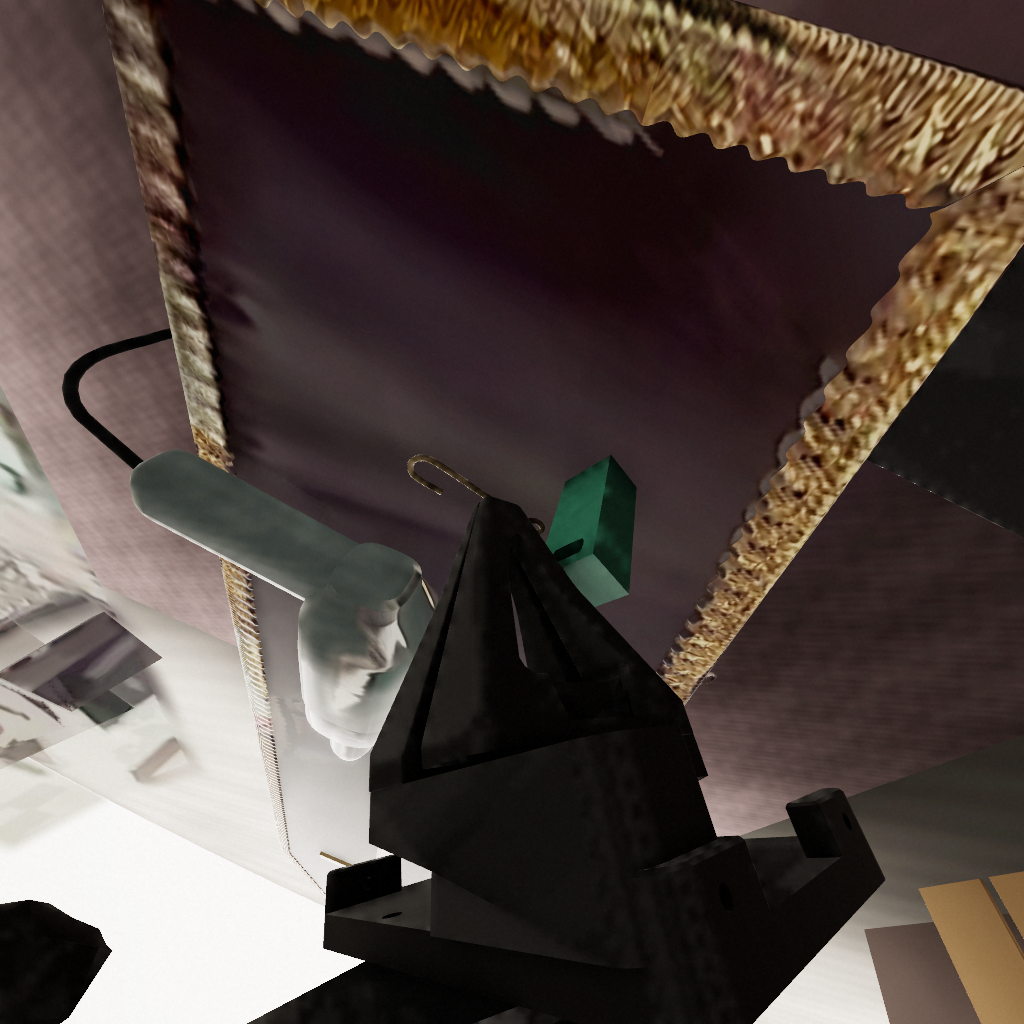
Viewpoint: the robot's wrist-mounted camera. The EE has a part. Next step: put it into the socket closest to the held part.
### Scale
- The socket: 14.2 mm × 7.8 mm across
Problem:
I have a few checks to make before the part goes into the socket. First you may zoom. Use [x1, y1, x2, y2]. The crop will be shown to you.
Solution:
[510, 520, 610, 620]
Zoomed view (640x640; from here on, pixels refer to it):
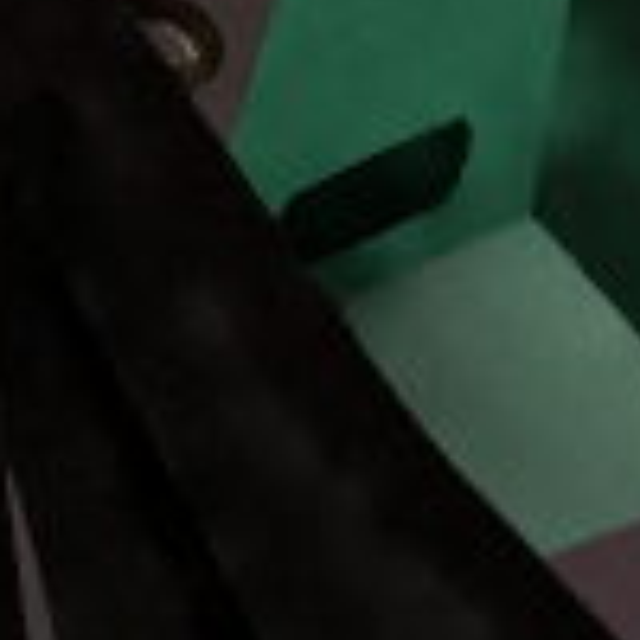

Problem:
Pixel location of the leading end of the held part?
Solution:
(207, 82)

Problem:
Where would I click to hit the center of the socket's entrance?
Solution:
(365, 198)

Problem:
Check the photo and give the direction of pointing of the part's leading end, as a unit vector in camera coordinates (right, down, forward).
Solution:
[0.80, 0.50, 0.35]

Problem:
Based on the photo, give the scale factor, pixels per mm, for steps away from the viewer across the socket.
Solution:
8.2

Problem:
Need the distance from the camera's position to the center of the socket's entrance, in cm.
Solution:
15.3 cm

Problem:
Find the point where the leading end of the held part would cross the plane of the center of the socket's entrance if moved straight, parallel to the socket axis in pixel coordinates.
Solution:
(327, 213)

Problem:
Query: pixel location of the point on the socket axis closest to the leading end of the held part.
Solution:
(245, 65)

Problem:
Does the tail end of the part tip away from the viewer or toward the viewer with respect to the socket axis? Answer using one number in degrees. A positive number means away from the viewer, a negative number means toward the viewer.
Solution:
-3.6

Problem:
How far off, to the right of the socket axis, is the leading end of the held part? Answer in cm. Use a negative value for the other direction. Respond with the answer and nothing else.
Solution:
-0.21

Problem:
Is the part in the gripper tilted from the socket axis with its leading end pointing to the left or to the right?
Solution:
right

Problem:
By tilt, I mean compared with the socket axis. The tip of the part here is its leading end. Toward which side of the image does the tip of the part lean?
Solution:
Right

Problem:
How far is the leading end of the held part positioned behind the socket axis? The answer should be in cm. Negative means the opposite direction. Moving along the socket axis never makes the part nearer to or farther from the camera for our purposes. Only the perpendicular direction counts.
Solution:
0.17

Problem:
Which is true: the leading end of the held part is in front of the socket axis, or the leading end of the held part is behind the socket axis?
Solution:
behind

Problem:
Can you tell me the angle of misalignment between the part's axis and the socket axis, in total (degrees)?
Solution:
14.6
